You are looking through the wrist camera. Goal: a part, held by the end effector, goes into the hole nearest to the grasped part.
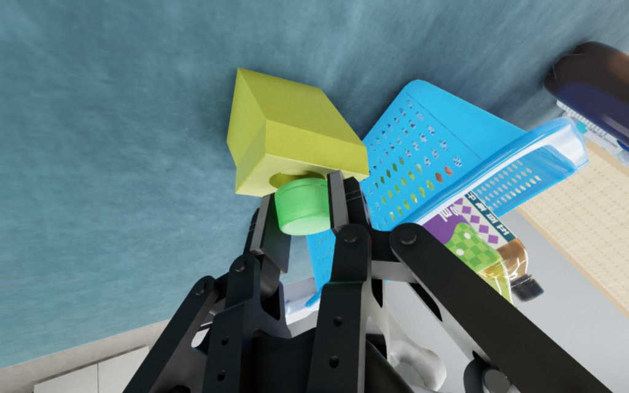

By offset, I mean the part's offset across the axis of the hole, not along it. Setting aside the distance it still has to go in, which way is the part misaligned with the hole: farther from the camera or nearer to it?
Nearer
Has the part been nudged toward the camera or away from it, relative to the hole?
Toward it
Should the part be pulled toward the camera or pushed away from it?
pushed
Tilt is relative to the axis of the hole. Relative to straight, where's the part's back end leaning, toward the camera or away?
It's leaning toward the camera.
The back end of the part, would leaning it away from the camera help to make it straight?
Yes
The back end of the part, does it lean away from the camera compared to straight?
No
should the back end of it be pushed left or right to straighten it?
left
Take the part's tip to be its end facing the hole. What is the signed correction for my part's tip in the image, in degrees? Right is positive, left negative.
7°
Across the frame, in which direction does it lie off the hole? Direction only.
right
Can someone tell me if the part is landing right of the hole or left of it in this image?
It's landing right of it.
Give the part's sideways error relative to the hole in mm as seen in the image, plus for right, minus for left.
+3.6 mm
